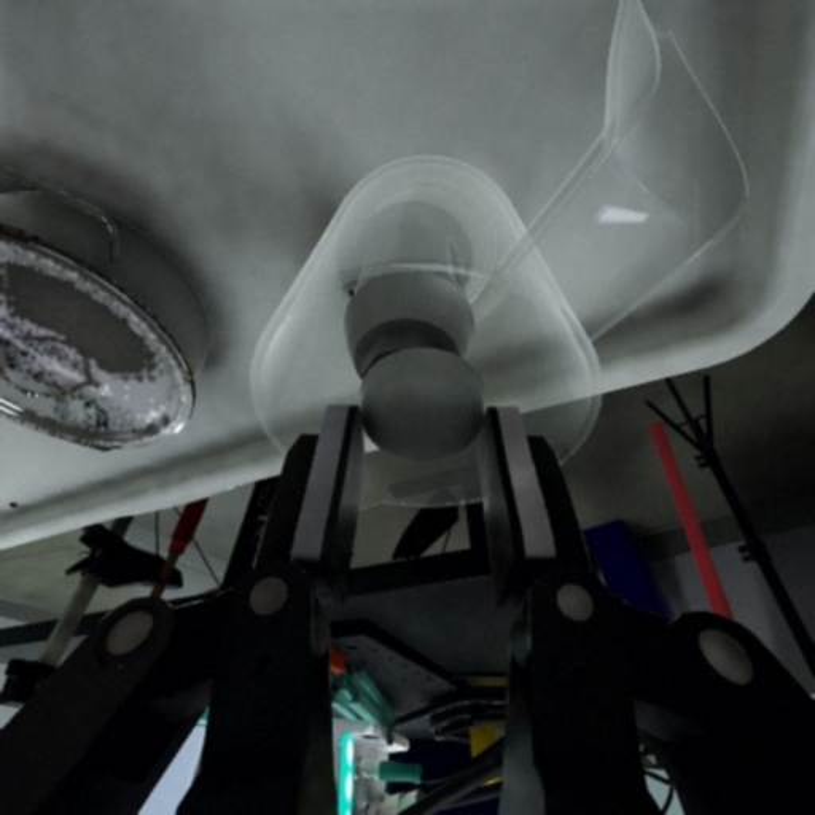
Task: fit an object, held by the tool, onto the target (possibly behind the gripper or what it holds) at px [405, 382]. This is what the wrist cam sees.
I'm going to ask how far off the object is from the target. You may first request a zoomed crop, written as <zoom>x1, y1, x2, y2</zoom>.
<zoom>340, 270, 570, 500</zoom>
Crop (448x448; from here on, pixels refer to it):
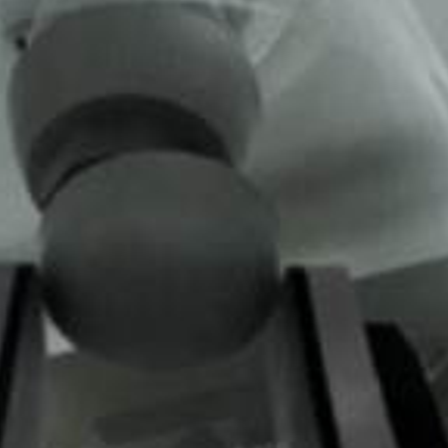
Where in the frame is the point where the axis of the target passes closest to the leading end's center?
(124, 277)
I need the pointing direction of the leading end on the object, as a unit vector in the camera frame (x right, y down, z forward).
[0.03, -0.71, 0.71]
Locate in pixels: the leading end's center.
(159, 248)
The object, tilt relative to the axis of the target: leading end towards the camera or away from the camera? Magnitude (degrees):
1° away
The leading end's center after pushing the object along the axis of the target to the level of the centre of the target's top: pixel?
(160, 190)
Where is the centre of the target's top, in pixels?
(127, 219)
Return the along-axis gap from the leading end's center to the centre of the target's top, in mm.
10.9
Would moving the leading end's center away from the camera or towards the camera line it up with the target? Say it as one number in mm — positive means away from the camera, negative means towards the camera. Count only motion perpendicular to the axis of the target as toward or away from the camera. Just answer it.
5.4
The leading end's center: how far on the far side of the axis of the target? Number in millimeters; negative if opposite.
-5.4
